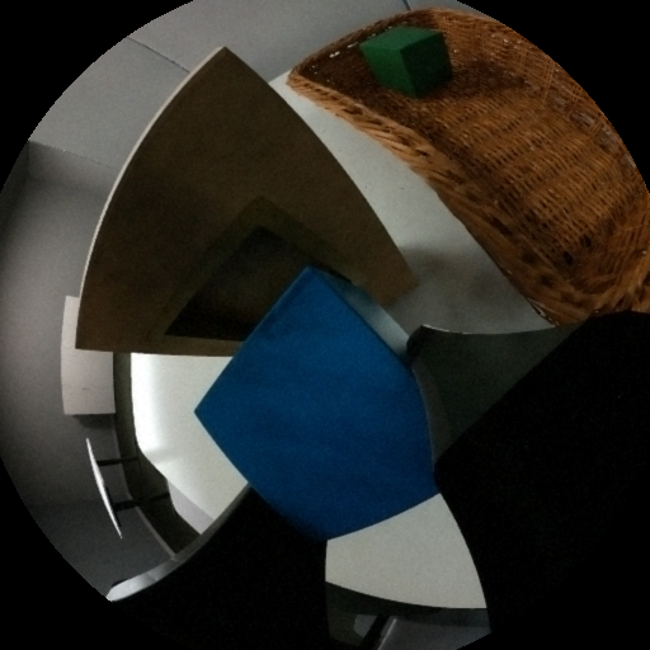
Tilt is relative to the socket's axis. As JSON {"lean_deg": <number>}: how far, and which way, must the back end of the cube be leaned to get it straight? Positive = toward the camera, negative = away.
{"lean_deg": 3}
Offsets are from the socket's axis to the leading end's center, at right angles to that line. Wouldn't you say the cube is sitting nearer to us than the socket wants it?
Yes
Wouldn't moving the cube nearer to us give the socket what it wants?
No
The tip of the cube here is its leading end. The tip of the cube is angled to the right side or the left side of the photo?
It is angled to the left side.
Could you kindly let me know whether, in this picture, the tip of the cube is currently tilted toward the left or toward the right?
The tip is tilted toward the left.
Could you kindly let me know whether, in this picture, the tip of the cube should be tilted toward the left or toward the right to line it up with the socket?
The tip should be tilted toward the right.
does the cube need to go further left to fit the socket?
yes
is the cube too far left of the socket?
no
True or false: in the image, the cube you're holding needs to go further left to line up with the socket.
True
